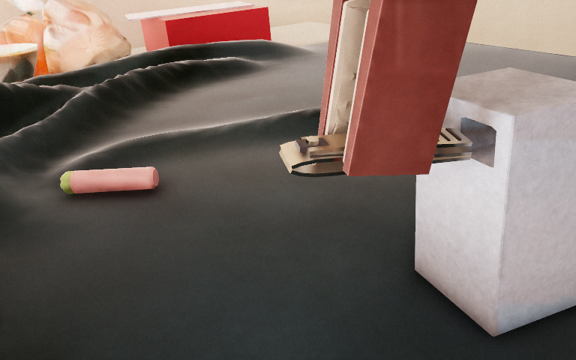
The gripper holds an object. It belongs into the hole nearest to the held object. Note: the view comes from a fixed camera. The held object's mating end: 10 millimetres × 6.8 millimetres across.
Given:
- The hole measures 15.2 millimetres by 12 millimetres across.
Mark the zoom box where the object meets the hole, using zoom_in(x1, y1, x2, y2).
zoom_in(420, 100, 520, 200)
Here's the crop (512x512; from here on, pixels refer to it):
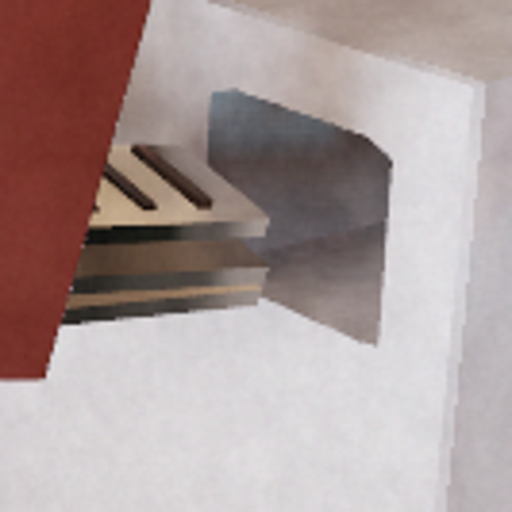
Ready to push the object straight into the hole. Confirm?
Not yet. Swing the object's tail end 9° toward the bottom of the picture, pivoting on its leading end. Roll it 10° counterclockwise, as seen from its tail end. Then guide it straight in.
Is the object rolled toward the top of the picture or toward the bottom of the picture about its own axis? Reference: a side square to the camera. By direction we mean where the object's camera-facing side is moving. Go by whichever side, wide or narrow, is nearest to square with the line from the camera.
down
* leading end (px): (226, 224)
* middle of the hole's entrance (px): (292, 211)
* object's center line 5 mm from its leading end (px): (149, 229)
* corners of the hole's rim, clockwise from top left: (210, 79), (394, 146), (378, 350), (200, 269)
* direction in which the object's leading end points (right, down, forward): [0.96, -0.07, 0.27]
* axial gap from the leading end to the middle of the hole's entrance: 4.5 mm
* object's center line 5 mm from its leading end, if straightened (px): (152, 241)
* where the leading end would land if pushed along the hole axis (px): (291, 208)
